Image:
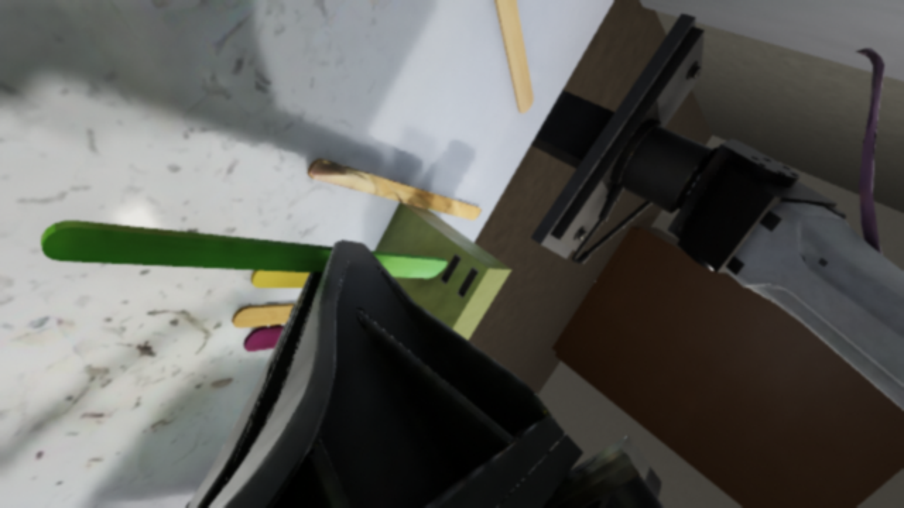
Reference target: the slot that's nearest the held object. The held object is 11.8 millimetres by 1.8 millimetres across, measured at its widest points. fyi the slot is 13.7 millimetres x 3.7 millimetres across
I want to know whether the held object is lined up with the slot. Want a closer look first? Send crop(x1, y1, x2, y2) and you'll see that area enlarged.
crop(360, 190, 510, 340)
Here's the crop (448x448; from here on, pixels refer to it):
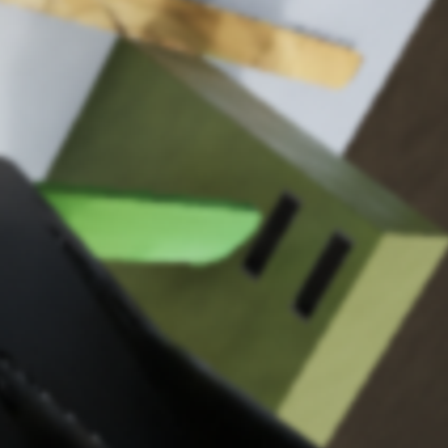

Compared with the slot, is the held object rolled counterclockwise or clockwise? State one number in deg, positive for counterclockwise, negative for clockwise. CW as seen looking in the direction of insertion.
-16
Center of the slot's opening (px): [270, 235]
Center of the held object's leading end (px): [242, 234]
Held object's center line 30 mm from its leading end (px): [120, 224]
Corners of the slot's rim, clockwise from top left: [283, 192], [300, 205], [258, 278], [242, 265]
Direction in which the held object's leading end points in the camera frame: [0.51, 0.07, 0.86]
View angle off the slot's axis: 32 degrees
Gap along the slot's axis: 6.8 mm
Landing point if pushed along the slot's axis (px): [266, 235]
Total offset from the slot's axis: 0.7 mm
